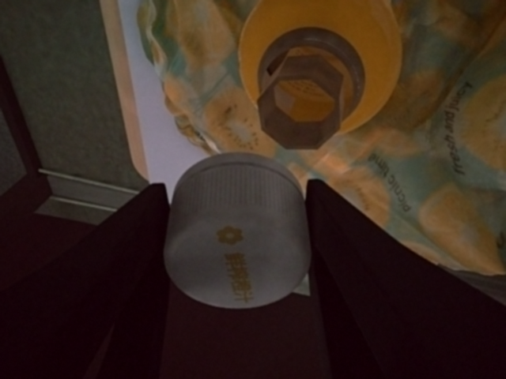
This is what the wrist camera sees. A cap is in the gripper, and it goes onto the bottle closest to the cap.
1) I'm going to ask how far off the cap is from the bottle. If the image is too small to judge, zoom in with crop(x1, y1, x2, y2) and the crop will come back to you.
crop(90, 20, 400, 330)
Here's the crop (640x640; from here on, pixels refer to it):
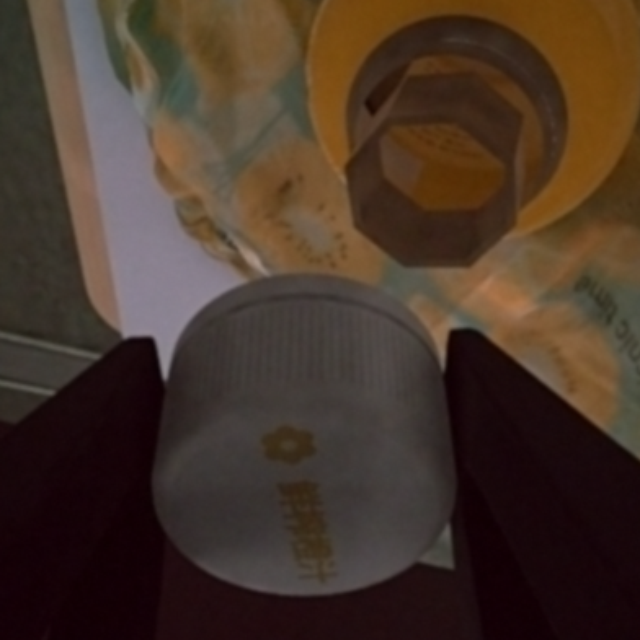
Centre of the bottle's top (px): [429, 195]
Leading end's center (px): [306, 381]
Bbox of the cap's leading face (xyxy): [170, 270, 442, 471]
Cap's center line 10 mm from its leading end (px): [305, 444]
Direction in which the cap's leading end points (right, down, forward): [-0.02, -0.64, 0.77]
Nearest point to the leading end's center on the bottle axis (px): [374, 350]
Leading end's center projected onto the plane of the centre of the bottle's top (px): [374, 226]
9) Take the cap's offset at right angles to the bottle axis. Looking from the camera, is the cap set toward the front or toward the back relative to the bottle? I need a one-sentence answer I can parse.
It is set toward the back.
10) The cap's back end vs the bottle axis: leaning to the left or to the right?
Right
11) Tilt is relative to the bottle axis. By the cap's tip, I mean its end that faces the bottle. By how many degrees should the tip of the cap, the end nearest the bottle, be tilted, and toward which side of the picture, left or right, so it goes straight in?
15° to the right
